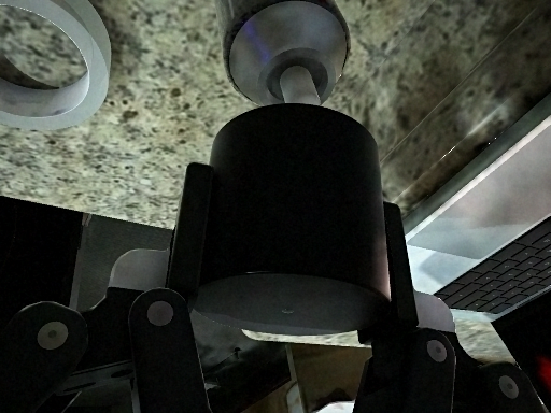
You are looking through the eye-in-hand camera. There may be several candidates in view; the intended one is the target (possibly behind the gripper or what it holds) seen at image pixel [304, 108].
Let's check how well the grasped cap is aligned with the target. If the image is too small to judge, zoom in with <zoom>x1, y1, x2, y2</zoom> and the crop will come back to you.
<zoom>120, 40, 390, 310</zoom>
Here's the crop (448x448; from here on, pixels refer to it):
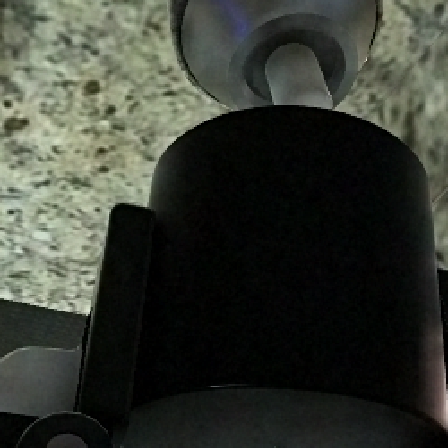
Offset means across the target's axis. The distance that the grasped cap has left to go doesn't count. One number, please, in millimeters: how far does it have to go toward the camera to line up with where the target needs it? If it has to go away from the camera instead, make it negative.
-3.6 mm
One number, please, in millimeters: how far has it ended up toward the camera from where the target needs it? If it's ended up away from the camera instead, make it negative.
+3.6 mm
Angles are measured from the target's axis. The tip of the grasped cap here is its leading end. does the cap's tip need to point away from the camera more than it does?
yes
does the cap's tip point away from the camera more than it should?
no
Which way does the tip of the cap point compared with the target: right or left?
Right
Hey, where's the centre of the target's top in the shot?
[306, 113]
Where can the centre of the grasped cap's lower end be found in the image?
[289, 202]
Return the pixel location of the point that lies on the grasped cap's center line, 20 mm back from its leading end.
[284, 296]
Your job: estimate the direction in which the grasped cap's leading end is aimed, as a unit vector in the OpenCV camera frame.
[0.06, -0.86, 0.51]
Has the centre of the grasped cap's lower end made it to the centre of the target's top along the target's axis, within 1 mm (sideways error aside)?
No
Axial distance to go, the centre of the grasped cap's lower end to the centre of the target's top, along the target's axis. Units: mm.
27.0 mm
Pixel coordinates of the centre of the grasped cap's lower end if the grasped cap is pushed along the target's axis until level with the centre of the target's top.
[265, 112]
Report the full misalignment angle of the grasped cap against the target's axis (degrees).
15.1
